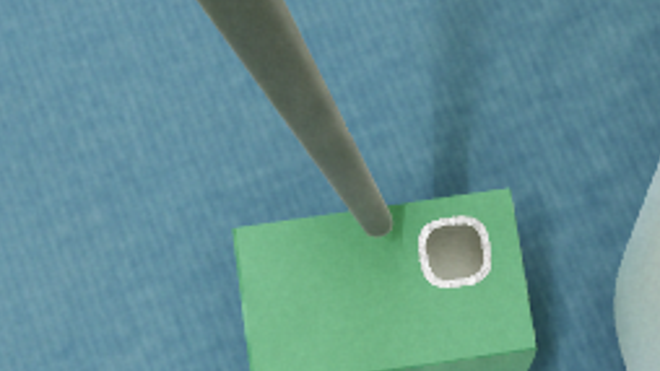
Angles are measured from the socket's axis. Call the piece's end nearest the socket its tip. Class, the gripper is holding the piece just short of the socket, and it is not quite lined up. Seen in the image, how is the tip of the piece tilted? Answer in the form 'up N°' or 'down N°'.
down 3°

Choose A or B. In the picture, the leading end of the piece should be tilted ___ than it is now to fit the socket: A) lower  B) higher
B

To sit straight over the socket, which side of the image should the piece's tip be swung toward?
Left

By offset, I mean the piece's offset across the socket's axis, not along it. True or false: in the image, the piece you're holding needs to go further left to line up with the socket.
False

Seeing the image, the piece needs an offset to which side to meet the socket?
The right

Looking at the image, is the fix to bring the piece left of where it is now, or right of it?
The fix is to bring it right.

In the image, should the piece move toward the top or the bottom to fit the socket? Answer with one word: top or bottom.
bottom

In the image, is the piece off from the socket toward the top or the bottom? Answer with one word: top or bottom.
top

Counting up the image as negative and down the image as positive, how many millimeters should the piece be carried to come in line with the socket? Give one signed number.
+2 mm
